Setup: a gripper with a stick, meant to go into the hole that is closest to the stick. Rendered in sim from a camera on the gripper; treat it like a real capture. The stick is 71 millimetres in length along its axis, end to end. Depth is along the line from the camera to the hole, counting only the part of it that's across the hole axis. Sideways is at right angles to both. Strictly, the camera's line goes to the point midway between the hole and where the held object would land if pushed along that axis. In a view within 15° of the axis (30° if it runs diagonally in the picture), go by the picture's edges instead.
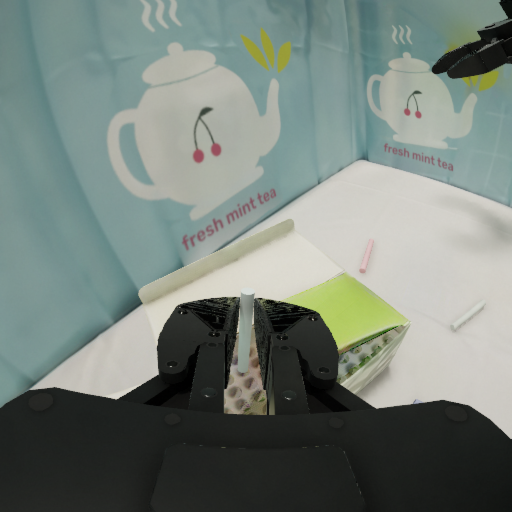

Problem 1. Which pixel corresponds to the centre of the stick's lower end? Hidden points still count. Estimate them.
[242, 369]

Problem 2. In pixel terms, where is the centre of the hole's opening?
[244, 371]

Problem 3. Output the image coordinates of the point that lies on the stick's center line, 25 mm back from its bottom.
[244, 346]

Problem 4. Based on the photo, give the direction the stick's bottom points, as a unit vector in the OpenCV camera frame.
[-0.07, 0.92, 0.39]

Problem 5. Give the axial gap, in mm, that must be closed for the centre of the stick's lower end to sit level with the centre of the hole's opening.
4.5 mm

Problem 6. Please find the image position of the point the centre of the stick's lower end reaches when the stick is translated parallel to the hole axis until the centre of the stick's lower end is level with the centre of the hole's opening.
[243, 371]

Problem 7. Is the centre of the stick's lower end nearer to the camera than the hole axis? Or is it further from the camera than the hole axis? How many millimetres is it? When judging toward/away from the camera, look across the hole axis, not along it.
0.1 mm nearer

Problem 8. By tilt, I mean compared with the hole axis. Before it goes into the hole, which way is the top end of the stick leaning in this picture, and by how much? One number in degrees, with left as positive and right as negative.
-18°

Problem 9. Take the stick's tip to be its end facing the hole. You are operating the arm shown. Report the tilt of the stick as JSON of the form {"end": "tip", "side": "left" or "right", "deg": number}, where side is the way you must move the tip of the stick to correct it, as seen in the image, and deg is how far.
{"end": "tip", "side": "right", "deg": 18}

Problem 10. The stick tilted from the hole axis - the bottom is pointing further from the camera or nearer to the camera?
Nearer

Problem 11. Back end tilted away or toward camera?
away
